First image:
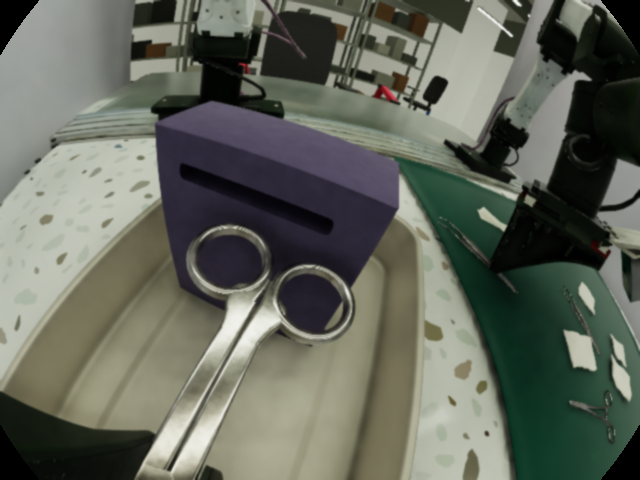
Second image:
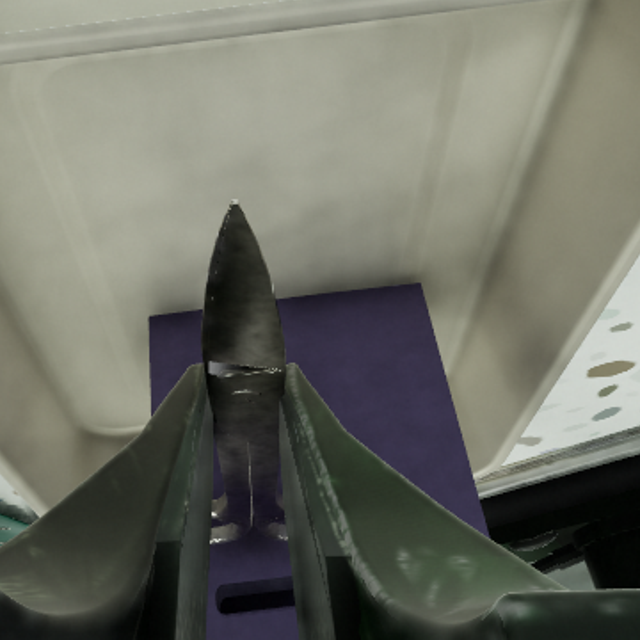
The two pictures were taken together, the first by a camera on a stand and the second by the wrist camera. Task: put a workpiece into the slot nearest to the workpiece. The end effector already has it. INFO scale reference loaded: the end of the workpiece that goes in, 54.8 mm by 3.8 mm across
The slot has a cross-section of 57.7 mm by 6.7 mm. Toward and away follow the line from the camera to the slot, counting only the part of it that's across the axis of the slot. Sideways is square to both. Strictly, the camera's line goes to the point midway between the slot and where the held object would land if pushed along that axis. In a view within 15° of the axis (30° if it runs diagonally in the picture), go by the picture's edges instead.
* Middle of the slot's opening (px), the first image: (247, 195)
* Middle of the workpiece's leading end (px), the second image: (253, 538)
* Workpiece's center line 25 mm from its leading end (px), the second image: (252, 509)
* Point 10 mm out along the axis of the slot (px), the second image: (334, 577)
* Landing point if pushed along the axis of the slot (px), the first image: (291, 244)
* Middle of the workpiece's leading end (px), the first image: (289, 249)

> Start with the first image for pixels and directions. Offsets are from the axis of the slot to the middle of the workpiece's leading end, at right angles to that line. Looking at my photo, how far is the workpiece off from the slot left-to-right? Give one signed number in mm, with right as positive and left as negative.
+21 mm

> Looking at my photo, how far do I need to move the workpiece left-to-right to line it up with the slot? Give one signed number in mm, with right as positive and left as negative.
-21 mm

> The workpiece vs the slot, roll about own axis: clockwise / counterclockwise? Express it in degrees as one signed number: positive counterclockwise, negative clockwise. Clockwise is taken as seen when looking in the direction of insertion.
-5

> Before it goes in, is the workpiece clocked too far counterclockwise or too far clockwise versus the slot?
clockwise
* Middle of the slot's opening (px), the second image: (332, 586)
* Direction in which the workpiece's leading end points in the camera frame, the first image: [0.28, -0.61, 0.74]
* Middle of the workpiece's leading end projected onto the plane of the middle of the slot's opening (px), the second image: (254, 540)
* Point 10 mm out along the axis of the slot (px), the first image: (231, 212)
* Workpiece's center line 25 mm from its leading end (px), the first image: (255, 307)
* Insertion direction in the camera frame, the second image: [0.04, 0.59, 0.80]
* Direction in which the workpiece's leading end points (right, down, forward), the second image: [0.01, 0.60, 0.80]

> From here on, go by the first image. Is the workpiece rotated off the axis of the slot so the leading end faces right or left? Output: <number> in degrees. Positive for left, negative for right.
-1

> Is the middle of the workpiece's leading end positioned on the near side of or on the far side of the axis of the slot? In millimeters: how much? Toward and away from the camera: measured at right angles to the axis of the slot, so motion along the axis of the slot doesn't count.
6 mm to the far side

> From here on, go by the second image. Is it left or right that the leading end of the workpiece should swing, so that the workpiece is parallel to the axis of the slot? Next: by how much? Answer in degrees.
1° right

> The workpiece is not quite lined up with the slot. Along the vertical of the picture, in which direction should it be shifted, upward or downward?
Downward

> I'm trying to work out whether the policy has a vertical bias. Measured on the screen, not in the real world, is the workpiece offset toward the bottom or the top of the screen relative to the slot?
Top
